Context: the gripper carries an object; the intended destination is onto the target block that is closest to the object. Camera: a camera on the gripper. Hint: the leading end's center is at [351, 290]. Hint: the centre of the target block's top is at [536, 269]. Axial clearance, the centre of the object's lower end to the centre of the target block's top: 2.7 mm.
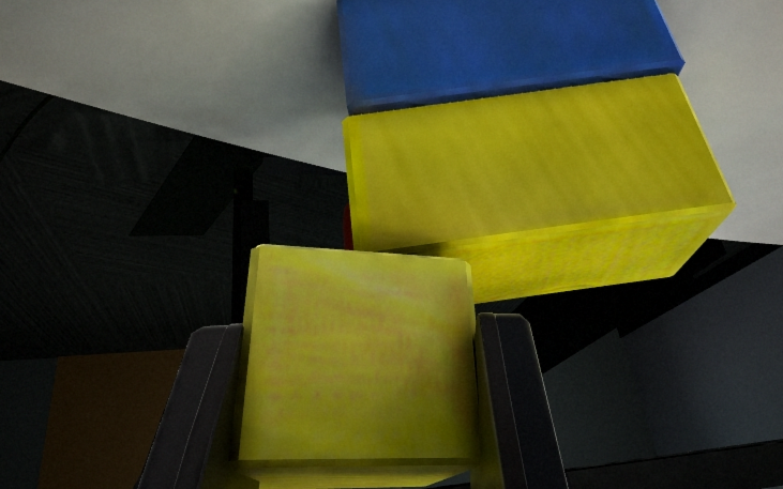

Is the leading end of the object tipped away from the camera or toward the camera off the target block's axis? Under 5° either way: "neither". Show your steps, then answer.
If it were straight, the object would be seen about 68° from end-on
It's seen about 67° from end-on
Its tail end leans 68 - 67 = 1° toward the camera, so its leading end points away from the camera
Answer: neither

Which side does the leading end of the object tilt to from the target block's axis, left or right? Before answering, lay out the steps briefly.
Leading end at [351, 290]
20 mm back along its center line: [349, 422]
If it were straight, that would be at [362, 421]
The difference has a component of 12.5 px left
At about 7.04 px/mm, that's 12.5 / 7.04 = 1.8 mm
Its tail end leans asin(1.8 / 20) = 5° that way, so its leading end points right
Answer: right

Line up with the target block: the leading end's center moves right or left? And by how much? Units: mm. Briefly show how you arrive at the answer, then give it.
Leading end at [351, 290], target block at [536, 269]
Gap along the axis ≈ 2.7 mm
Pushed straight on, it lands at [350, 275]
Its miss has a component of 184.0 px left
Scale that way ≈ 6.03 px/mm
Offset = 184.0 / 6.03 = 30.5 mm
Answer: right, 30.5 mm

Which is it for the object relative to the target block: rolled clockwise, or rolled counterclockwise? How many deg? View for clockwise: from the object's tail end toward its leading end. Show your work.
Across its leading end, its midline runs from [251, 285] to [444, 296]
Matched to the target block, that would run from [255, 295] to [447, 285]
So it's rolled about 16° clockwise
Answer: clockwise, 16°

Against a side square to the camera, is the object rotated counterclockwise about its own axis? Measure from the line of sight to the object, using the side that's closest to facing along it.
no

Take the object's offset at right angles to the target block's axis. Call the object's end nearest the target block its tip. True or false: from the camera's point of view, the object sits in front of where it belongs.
True

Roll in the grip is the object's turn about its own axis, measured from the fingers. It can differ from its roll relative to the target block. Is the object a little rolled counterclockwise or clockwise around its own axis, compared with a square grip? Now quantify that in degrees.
clockwise, 12°
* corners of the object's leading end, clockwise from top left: [251, 240], [473, 256], [421, 325], [251, 318]
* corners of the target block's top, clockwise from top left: [353, 258], [744, 204], [675, 277], [373, 319]
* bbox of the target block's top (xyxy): [353, 204, 744, 319]
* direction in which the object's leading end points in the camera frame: [-0.04, -0.88, 0.47]
